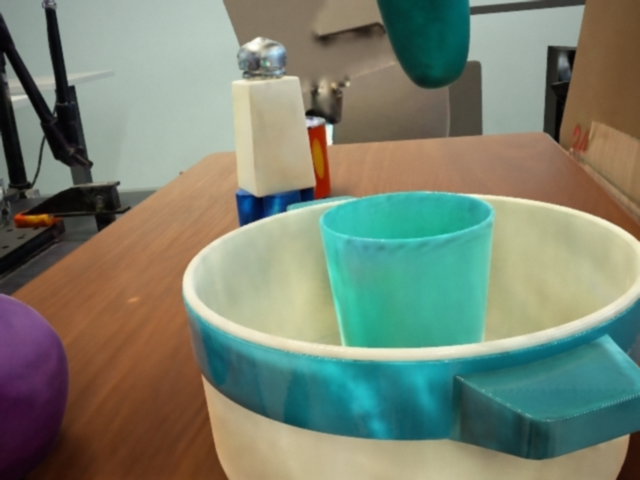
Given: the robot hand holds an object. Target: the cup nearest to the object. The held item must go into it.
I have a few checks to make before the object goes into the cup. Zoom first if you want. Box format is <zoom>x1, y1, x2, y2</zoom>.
<zoom>210, 0, 580, 370</zoom>
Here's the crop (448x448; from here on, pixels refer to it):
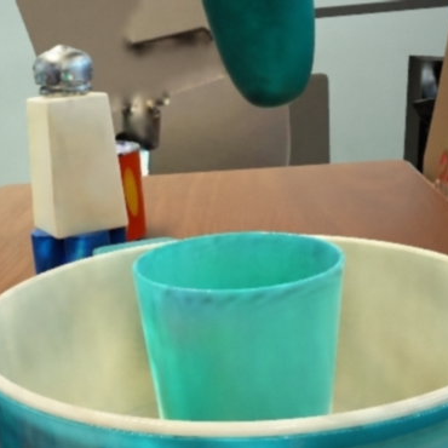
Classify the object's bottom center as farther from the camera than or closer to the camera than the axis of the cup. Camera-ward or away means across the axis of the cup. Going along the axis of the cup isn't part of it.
Farther
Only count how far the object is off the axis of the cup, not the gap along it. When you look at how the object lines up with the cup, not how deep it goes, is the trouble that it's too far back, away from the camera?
Yes
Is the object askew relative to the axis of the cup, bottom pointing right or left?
Right
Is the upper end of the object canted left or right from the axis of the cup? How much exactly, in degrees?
9° left
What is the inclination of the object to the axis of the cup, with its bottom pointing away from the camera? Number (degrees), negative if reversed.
4
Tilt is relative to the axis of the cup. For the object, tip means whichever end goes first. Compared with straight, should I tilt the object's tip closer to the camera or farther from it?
Closer to the camera.
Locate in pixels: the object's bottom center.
(278,105)
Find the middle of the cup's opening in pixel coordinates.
(236,258)
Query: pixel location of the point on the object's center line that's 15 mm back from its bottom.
(265,38)
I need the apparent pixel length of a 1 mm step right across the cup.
4.3
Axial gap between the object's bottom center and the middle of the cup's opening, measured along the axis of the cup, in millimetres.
33.5 mm
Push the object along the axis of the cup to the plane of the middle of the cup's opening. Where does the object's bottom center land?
(283,250)
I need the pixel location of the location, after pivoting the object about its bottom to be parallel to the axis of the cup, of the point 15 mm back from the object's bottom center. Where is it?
(276,36)
